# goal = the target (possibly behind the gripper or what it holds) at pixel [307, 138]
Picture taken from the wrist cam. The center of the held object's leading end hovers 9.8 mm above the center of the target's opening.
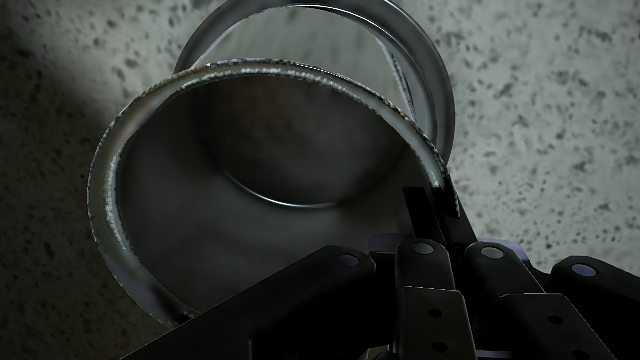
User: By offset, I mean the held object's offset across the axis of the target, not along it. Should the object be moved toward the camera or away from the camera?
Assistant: away from the camera
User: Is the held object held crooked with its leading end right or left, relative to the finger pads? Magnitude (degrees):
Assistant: 2° right
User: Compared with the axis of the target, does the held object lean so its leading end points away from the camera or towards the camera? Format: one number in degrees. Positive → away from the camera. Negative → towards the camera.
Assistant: -11
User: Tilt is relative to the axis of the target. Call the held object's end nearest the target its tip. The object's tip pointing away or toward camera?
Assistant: toward
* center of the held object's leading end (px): [301, 117]
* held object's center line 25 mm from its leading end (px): [294, 145]
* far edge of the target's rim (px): [285, 246]
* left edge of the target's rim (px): [184, 113]
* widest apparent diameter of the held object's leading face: 218 px
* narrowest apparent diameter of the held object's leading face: 196 px
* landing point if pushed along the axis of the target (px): [302, 111]
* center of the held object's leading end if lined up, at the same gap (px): [306, 145]
